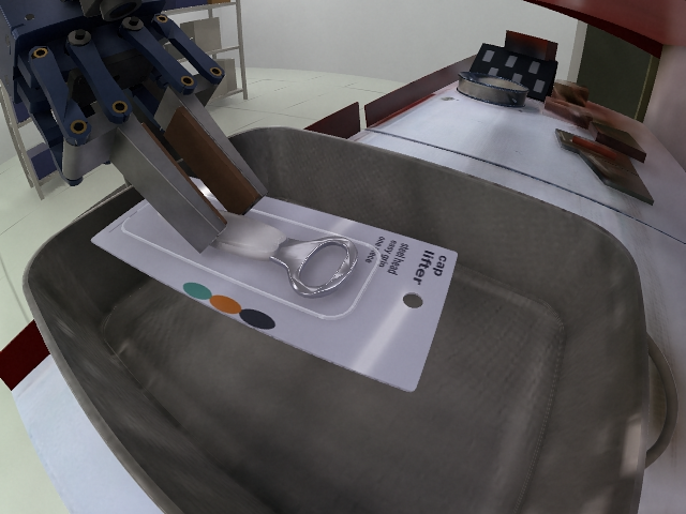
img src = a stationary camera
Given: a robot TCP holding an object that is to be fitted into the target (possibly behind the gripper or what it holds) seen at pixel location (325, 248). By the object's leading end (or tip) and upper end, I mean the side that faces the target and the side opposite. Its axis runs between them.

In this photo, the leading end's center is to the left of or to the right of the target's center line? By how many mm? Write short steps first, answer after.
Leading end at (251, 246), target at (325, 248)
Gap along the axis ≈ 9.3 mm
Pushed straight in, it lands at (254, 262)
Its miss has a component of 72.3 px left
Scale that way ≈ 2.26 px/mm
Offset = 72.3 / 2.26 = 32.0 mm
=> Left, 32.0 mm
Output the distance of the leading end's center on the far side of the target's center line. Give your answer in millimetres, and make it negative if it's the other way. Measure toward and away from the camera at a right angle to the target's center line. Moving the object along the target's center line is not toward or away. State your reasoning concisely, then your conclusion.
Leading end at (251, 246), target at (325, 248)
Gap along the axis ≈ 9.3 mm
Pushed straight in, it lands at (254, 262)
Its miss has a component of 5.7 px to the near side
Scale that way ≈ 1.46 px/mm
Offset = 5.7 / 1.46 = 3.9 mm
=> -3.9
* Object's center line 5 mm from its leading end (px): (249, 236)
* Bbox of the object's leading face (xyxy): [90, 175, 458, 394]
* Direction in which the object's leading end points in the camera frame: [-0.04, 0.75, 0.66]
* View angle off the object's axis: 52 degrees
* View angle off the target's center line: 51 degrees
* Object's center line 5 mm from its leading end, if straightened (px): (249, 236)
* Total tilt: 2 degrees
